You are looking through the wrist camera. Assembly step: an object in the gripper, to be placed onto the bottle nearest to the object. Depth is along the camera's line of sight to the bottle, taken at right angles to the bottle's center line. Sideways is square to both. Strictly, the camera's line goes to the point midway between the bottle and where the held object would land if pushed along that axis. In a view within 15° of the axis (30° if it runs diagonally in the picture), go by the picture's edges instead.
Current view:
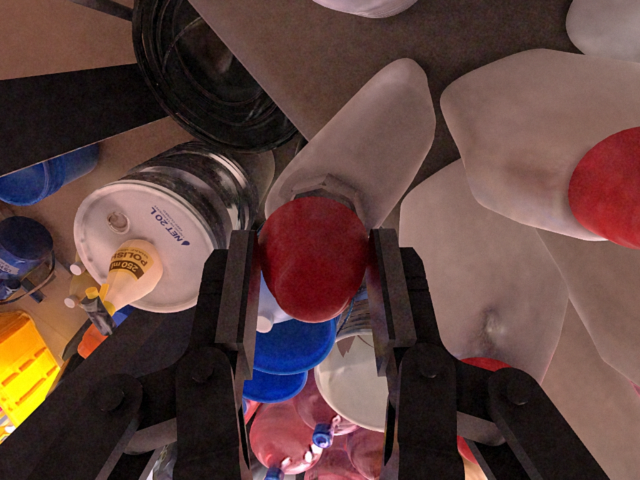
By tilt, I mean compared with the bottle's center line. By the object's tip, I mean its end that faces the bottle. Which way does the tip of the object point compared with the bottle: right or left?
Left

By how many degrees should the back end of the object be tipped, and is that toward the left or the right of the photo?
9°, toward the left.

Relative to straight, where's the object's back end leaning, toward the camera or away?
It's leaning toward the camera.

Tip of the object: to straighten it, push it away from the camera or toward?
Toward

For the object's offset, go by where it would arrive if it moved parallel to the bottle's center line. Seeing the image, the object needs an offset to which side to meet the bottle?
The left

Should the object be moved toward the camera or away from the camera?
toward the camera

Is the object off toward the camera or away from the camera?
away from the camera

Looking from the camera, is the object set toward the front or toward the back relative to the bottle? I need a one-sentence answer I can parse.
It is set toward the back.
